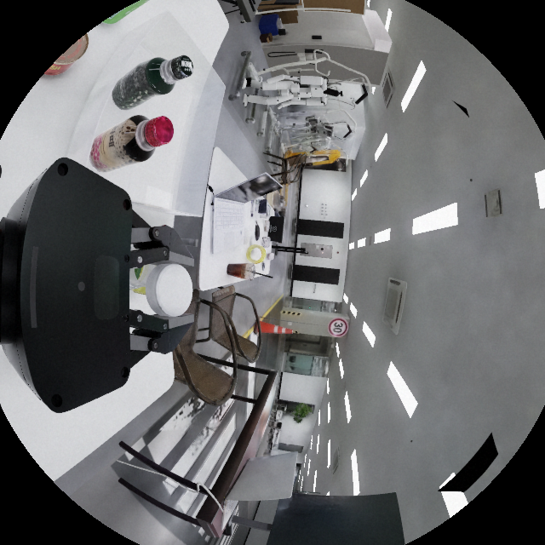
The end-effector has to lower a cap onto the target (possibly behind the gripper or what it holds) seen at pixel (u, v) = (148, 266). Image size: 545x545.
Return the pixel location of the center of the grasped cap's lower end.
(165,289)

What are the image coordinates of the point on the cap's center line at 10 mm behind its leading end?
(174,290)

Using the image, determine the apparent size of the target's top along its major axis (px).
42 px

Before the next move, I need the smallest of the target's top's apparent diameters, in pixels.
28 px

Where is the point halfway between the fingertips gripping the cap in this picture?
(179,290)

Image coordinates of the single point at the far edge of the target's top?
(161,269)

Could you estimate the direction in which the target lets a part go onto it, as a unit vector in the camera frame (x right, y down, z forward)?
[-0.98, -0.10, 0.19]

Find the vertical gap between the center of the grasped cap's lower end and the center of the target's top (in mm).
26 mm

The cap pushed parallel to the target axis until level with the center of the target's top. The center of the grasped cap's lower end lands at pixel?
(143,285)

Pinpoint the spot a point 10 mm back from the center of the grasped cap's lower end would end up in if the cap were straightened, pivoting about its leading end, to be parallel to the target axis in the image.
(175,291)

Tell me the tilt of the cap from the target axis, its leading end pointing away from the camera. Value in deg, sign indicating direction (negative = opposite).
8.8

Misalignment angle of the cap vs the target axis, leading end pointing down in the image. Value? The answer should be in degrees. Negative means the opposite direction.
7.0

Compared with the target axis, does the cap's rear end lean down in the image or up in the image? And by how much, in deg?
Up, 7.0 degrees

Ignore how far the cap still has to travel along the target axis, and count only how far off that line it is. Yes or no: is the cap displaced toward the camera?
Yes
